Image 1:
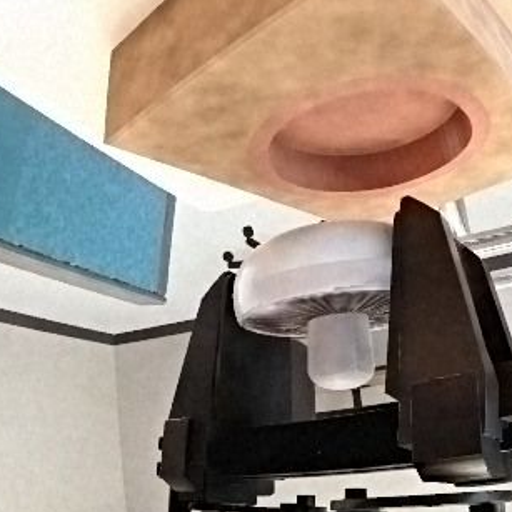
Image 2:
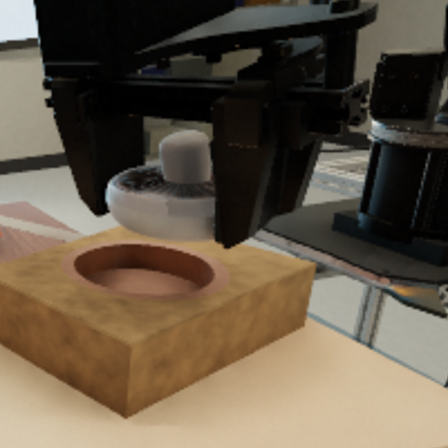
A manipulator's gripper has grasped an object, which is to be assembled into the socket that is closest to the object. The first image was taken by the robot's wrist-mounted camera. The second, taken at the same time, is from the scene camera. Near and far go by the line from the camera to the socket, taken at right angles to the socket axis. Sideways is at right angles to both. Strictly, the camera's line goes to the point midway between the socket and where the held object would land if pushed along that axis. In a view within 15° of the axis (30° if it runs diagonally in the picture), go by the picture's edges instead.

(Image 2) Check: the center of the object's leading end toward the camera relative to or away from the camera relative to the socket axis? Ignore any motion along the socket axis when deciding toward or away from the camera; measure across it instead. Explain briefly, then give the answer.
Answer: Image 2: leading end at (179, 227), socket at (141, 266)
Image 1: leading end at (333, 244), socket at (371, 148)
Let g be the gap along the axis, d the offset away from image 2's camera, and s the offset to the right in image 2
s ≈ 11.0 mm
In image 2 it looks 14.7 mm out along the axis: 0.92 g + 0.38 d - 0.01 s = 14.7
In image 1 it looks -12.4 mm across the axis (right is positive): 0.91 d - 0.42 s = -12.4
Solving: g = 19.6 mm, d = -8.5 mm
=> toward
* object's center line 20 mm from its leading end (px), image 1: (343, 329)
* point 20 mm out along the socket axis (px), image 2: (145, 216)
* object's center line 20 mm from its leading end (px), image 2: (184, 170)
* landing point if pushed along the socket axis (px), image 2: (174, 278)
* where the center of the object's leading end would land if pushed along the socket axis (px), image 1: (323, 169)

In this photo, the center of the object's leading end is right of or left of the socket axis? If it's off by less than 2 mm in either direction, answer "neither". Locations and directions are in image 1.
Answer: left

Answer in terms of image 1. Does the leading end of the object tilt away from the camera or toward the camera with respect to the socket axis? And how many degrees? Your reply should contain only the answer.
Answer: 1 degree away

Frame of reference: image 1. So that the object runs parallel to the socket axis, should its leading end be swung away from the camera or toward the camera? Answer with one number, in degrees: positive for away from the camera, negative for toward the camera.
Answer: -1
